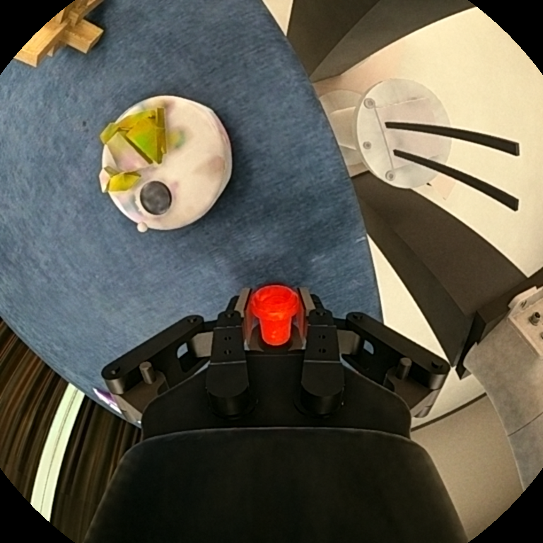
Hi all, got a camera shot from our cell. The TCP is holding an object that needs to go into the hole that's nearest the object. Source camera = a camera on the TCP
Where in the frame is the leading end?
(276,337)
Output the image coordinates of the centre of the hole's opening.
(275,339)
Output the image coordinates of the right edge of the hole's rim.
(293,338)
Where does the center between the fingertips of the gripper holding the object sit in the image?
(275,305)
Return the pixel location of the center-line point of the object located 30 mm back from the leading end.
(274,301)
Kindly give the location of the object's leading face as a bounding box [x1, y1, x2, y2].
[262, 329, 289, 346]
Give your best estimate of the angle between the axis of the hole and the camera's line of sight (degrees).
38°
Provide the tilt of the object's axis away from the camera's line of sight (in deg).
50°
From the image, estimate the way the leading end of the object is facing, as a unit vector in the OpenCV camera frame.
[0.04, 0.91, 0.41]
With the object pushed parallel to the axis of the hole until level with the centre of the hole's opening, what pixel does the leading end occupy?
(276,339)
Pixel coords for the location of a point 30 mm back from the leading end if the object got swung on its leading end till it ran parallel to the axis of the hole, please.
(275,307)
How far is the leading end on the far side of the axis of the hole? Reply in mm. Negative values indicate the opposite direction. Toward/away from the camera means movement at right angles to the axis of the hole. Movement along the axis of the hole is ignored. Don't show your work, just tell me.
0
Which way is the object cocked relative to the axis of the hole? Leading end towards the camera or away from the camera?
towards
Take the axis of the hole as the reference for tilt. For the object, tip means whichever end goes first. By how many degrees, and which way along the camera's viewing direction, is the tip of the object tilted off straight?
11° toward the camera
